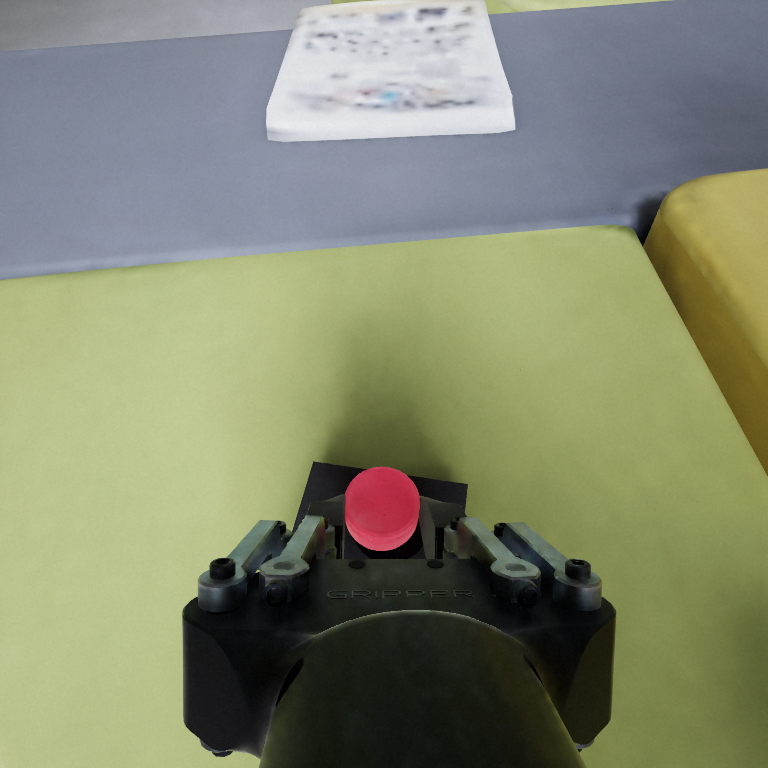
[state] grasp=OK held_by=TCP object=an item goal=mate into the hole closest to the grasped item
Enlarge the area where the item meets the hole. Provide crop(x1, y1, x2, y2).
crop(290, 470, 460, 640)
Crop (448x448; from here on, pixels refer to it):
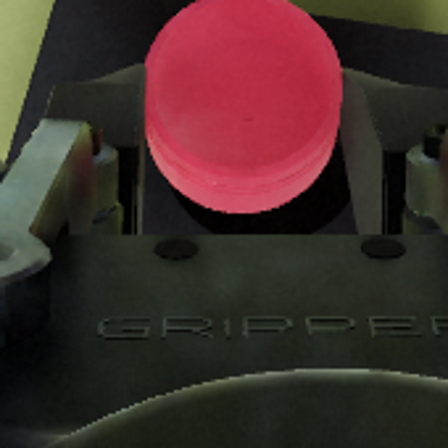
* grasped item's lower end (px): [240, 124]
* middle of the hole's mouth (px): [264, 142]
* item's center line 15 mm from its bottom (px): [242, 87]
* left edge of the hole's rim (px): [162, 154]
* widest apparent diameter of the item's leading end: 184 px
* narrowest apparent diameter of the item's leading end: 175 px
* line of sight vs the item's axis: 23 deg
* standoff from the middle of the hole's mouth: 7 mm
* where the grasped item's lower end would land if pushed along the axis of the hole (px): [242, 140]
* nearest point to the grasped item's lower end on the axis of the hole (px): [262, 127]
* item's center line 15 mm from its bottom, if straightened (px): [236, 86]

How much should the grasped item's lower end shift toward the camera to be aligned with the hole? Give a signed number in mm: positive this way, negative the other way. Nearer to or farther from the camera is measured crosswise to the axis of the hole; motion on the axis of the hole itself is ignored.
1

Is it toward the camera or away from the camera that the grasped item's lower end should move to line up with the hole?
toward
